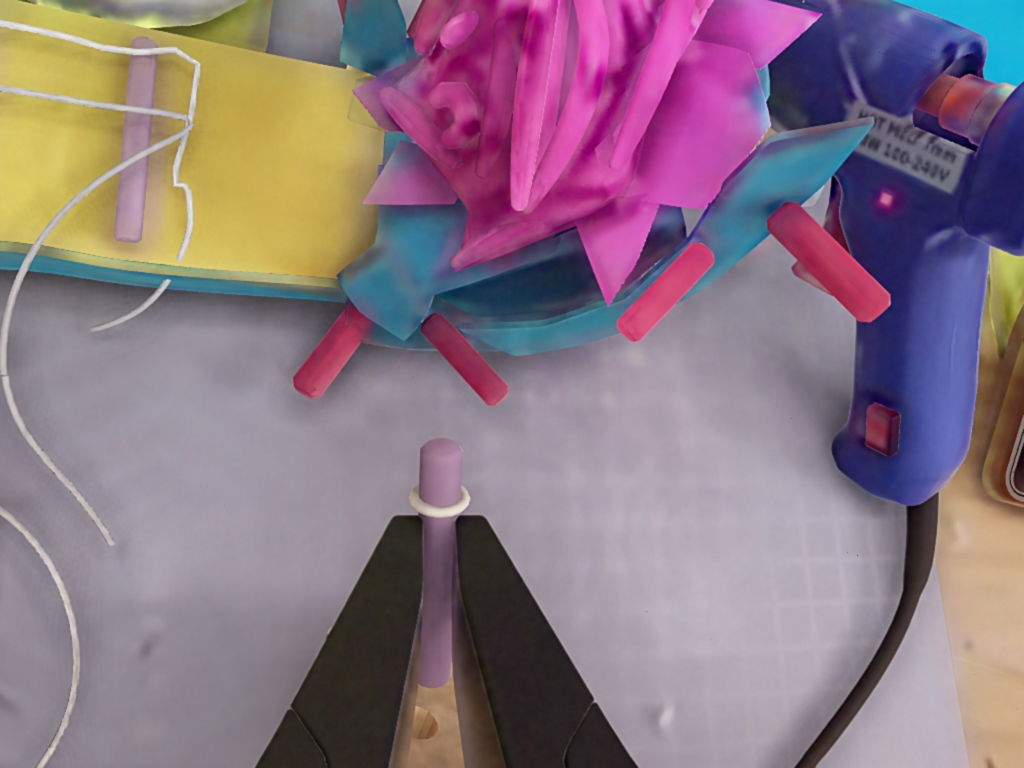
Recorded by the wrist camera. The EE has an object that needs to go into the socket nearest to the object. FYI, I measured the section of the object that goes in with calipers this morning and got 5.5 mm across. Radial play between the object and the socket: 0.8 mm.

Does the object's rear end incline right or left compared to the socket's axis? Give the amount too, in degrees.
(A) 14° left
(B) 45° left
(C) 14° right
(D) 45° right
A
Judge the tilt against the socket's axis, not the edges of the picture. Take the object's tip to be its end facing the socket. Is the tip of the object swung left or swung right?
It's swung right.
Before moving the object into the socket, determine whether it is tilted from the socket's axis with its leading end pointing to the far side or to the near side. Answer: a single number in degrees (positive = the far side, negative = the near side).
12
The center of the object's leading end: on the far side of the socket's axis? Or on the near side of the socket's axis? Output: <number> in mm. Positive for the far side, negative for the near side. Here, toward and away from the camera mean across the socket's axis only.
0
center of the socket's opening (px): (415, 721)
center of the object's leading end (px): (432, 678)
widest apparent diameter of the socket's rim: 47 px
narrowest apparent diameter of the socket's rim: 31 px
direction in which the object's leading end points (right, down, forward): [-0.07, 0.89, 0.44]
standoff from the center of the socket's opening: 8 mm
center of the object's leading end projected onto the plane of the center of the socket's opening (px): (414, 722)
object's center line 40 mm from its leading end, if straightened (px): (525, 441)
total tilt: 18°
